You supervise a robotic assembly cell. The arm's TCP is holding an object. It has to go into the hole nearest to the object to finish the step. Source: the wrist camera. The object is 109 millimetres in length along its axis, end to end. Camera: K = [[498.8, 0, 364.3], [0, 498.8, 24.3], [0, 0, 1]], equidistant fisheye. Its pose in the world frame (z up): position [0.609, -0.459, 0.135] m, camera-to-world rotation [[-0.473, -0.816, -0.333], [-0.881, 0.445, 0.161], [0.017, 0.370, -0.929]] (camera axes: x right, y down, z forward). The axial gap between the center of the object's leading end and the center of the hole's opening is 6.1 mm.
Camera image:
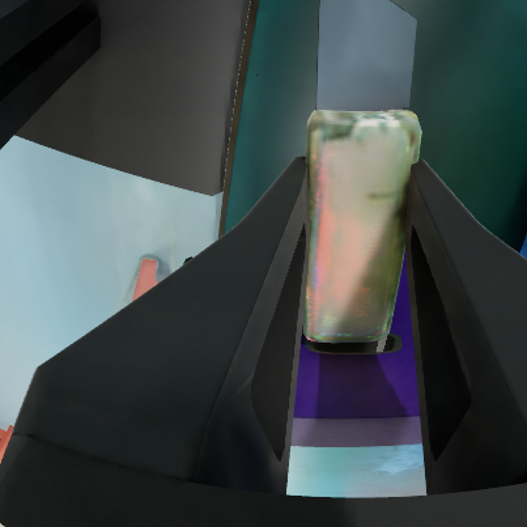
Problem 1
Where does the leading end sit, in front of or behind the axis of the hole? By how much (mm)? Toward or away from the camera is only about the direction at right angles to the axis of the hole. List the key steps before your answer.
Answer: Leading end at (345, 336), hole at (353, 343)
Gap along the axis ≈ 6.1 mm
Pushed straight in, it lands at (344, 346)
Its miss has a component of 4.8 px toward the viewer
Scale that way ≈ 2.66 px/mm
Offset = 4.8 / 2.66 = 1.8 mm
Answer: in front, 1.8 mm

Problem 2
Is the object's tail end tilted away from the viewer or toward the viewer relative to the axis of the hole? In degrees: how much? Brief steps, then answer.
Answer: Leading end at (345, 336)
50 mm back along its center line: (356, 215)
If it were straight, that would be at (361, 219)
The difference has a component of 3.1 px away from the viewer
At about 2.98 px/mm, that's 3.1 / 2.98 = 1.0 mm
Its tail end leans asin(1.0 / 50) = 1° that way, so its leading end points toward the viewer
Answer: away, 1 degree

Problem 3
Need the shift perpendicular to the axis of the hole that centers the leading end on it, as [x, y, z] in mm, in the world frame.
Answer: [-1.6, -2.4, -1.4]

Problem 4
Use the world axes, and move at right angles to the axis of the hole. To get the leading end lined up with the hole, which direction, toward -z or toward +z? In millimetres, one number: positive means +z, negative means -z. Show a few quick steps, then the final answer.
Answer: Move to the right ≈ 2.8 mm, along [-0.55, -0.82, 0.12]
Move away from the viewer ≈ 1.8 mm, along [-0.07, -0.10, -0.99]
z: 2.8 × 0.12 + 1.8 × -0.99 = -1.4 mm
Answer: -1.4

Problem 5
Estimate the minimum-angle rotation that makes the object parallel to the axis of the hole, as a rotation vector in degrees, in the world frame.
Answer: [-1, -1, -2]

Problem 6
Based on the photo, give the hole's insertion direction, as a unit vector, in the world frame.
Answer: [-0.83, 0.56, 0.00]

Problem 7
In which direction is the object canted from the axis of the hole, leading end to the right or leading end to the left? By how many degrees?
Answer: right, 2 degrees

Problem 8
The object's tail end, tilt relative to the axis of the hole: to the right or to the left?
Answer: left

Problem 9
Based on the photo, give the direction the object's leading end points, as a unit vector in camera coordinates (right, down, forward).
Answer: [-0.07, 0.94, 0.34]
